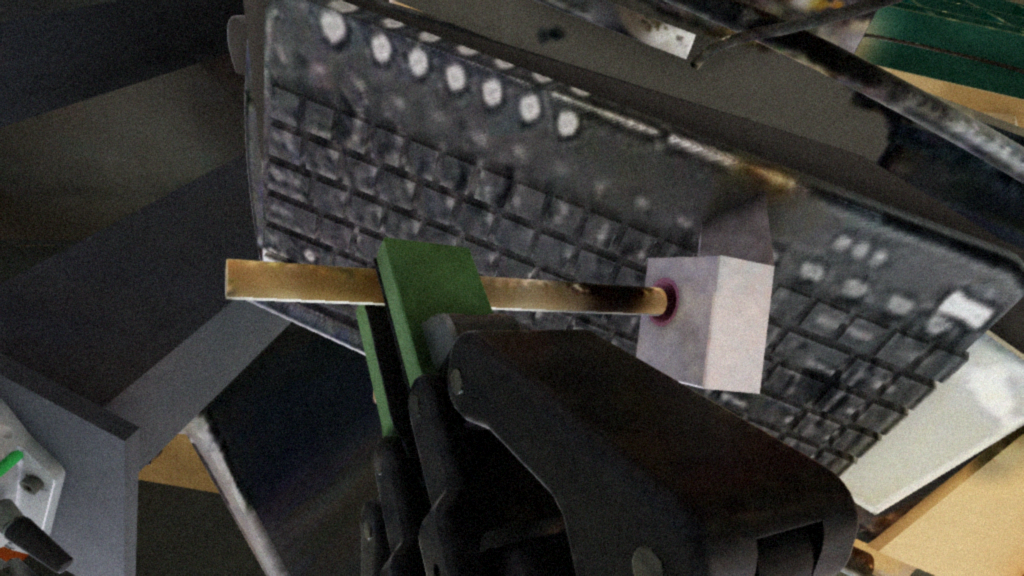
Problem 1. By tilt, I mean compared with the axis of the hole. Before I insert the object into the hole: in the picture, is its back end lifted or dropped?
Dropped
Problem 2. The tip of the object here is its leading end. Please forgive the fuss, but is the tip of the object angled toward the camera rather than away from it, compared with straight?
No
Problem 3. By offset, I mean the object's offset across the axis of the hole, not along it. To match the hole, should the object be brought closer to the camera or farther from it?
Farther
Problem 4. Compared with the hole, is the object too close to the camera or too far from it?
Too close
